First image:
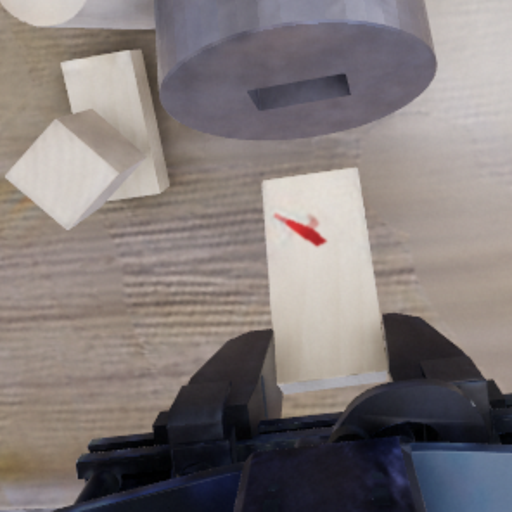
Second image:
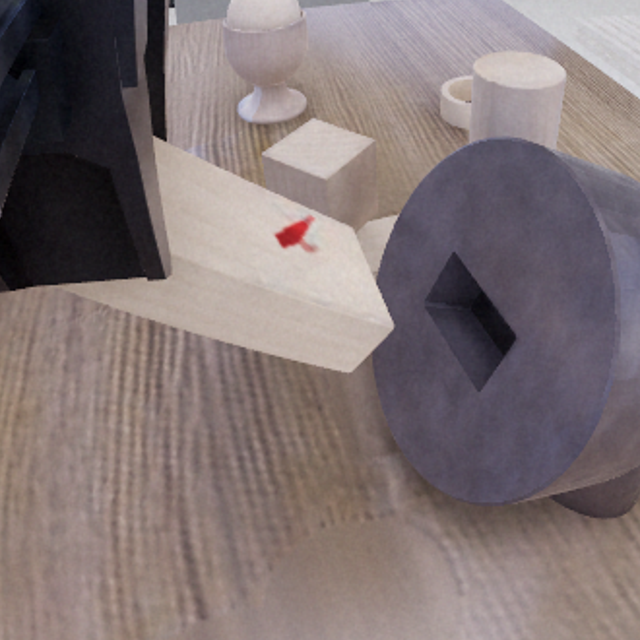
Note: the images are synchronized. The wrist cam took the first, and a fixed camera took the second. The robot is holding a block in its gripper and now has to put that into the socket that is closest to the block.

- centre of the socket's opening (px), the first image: [300, 93]
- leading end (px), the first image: [311, 184]
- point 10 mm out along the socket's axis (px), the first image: [303, 120]
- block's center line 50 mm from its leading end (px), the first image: [330, 344]
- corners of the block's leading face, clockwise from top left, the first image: [261, 179], [357, 166], [358, 188], [268, 201]
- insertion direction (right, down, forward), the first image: [-0.12, -0.95, 0.29]
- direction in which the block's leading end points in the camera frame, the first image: [-0.11, -0.87, 0.49]
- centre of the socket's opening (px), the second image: [465, 319]
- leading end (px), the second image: [352, 297]
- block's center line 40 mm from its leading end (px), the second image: [178, 236]
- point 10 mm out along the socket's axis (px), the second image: [432, 316]
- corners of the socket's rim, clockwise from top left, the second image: [453, 249], [517, 337], [479, 393], [422, 303]
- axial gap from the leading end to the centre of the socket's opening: 33 mm
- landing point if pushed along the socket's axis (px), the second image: [472, 310]
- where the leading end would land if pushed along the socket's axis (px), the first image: [299, 89]
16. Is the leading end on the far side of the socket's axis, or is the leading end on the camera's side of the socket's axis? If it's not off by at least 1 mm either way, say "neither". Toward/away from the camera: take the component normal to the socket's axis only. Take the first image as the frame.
camera's side
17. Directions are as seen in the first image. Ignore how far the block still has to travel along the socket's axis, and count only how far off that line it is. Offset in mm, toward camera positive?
3 mm
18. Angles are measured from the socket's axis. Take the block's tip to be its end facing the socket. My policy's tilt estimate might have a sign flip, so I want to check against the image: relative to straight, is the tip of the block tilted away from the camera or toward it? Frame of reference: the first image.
The tip is tilted away from the camera.
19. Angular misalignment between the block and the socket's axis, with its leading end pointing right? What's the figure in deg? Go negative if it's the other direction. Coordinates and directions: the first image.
0.3
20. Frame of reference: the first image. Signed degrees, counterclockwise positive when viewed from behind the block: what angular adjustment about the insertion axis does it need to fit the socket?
+5.5
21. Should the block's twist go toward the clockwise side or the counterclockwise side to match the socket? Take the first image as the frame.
counterclockwise
